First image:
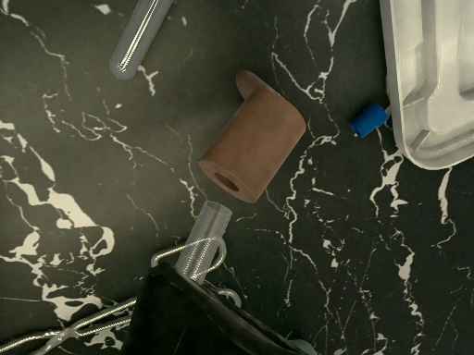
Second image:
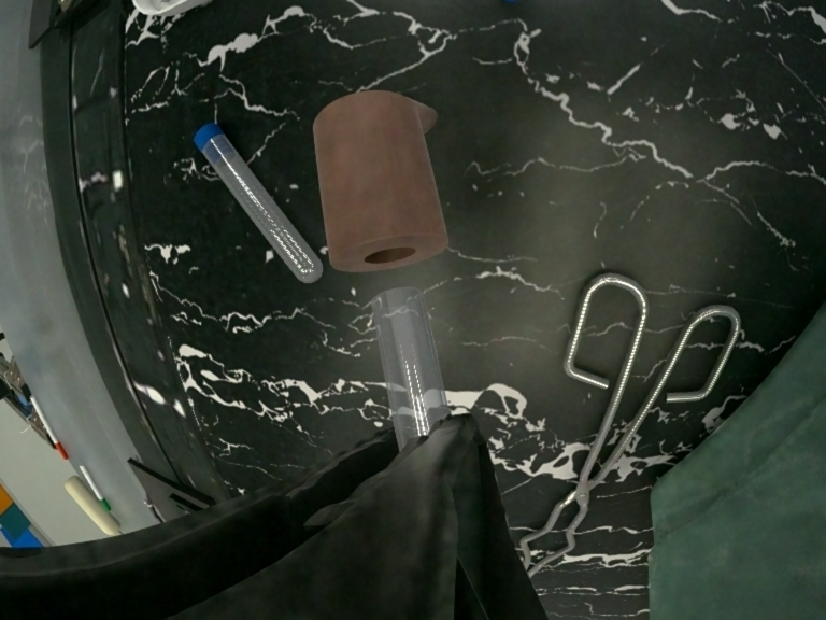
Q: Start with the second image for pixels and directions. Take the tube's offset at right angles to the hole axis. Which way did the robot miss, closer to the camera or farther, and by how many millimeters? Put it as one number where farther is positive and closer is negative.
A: -4.5 mm
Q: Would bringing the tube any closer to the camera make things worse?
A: Yes
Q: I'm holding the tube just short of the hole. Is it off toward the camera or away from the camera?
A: It's off toward the camera.
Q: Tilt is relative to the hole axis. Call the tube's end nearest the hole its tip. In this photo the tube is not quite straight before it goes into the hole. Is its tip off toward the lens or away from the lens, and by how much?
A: Away from the lens, 14°
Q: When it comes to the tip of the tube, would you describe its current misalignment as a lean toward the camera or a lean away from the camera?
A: Away
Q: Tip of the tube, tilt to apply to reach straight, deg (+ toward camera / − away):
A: 14°
